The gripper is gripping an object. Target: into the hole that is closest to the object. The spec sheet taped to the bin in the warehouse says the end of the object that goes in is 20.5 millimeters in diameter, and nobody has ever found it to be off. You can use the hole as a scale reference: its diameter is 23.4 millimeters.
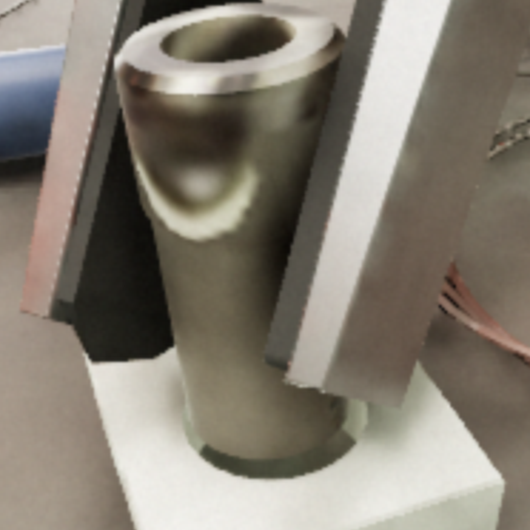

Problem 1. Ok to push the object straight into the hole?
Not yet. Tilt the object's tail end 2° to the right and 4° nearer to the camera, pivoting on its leading end. Then guide it straight in.

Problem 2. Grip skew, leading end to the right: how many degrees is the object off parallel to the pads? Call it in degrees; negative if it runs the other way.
0
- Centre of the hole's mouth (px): (274, 412)
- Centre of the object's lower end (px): (270, 404)
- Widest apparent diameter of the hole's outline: 185 px
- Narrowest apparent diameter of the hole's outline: 126 px
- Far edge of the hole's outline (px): (269, 352)
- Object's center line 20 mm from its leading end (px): (252, 265)
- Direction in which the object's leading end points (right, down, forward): [0.08, 0.73, 0.68]
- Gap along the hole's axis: 1.3 mm
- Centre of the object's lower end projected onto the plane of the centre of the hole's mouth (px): (270, 411)
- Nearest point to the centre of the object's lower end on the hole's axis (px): (274, 404)
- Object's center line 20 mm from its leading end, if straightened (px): (259, 271)
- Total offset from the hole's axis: 0.5 mm
